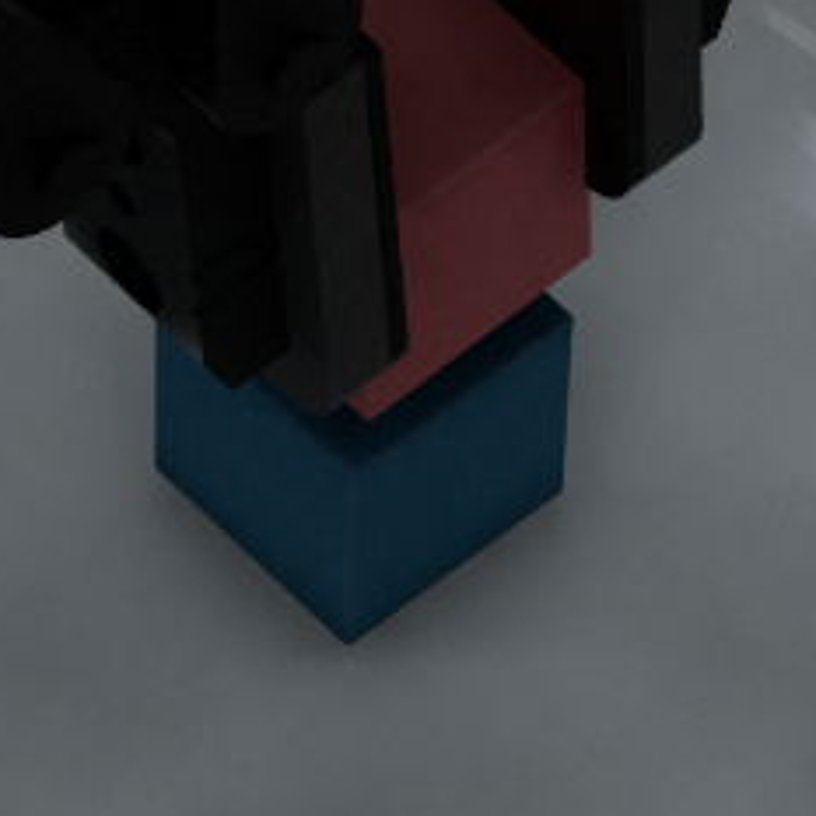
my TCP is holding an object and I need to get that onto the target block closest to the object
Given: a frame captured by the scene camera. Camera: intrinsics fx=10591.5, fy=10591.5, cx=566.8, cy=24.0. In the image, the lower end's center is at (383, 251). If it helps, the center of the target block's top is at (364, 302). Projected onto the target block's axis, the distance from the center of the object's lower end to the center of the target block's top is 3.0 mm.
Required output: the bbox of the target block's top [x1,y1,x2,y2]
[150, 133, 578, 476]
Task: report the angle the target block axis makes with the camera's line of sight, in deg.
37°
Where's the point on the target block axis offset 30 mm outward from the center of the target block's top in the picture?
(371, 25)
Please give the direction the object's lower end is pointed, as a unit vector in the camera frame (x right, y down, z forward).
[0.02, 0.60, 0.80]
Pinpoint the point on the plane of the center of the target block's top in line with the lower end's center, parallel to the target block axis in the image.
(383, 278)
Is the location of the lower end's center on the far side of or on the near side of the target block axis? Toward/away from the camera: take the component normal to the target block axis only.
far side
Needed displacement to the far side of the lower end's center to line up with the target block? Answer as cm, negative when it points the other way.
-0.21
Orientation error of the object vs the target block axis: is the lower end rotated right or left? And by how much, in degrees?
right, 3°
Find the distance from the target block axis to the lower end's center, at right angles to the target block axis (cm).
0.24 cm
